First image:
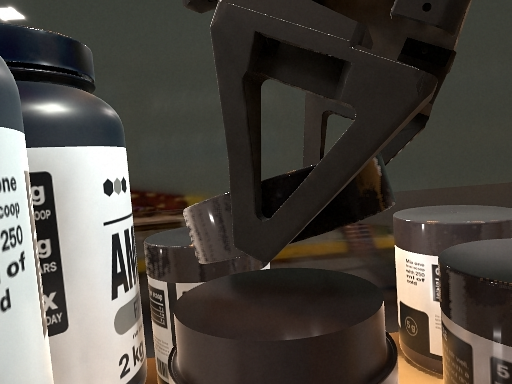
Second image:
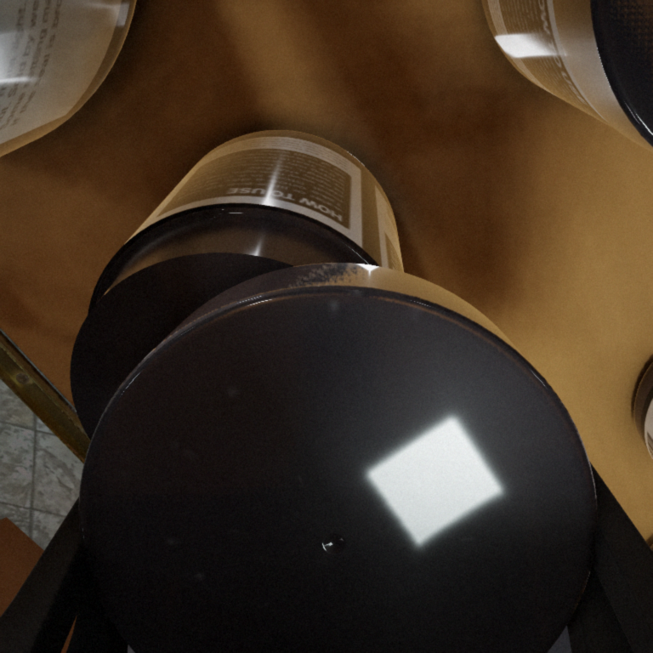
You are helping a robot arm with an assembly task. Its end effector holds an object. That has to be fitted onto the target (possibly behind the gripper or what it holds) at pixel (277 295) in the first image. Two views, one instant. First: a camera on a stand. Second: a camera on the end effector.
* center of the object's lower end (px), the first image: [295, 231]
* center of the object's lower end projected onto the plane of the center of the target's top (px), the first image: [298, 277]
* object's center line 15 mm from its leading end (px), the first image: [285, 200]
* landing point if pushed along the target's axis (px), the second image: [339, 411]
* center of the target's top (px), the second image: [238, 407]
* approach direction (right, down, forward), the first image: [0.07, 0.99, 0.08]
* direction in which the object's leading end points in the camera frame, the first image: [0.29, 0.96, -0.04]

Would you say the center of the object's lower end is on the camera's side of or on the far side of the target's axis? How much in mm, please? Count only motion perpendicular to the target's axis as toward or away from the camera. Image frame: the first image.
far side, 23.3 mm
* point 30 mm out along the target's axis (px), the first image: [272, 223]
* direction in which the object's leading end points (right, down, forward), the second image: [0.03, -0.26, 0.96]
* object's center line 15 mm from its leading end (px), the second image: [335, 513]
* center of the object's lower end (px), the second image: [336, 474]

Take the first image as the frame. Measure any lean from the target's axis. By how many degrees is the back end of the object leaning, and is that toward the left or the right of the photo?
13°, toward the left.

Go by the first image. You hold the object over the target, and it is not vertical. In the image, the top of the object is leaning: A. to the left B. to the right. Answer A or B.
A

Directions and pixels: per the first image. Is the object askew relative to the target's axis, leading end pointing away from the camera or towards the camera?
towards

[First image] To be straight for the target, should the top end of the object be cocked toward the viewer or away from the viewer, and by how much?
Toward the viewer, 6°
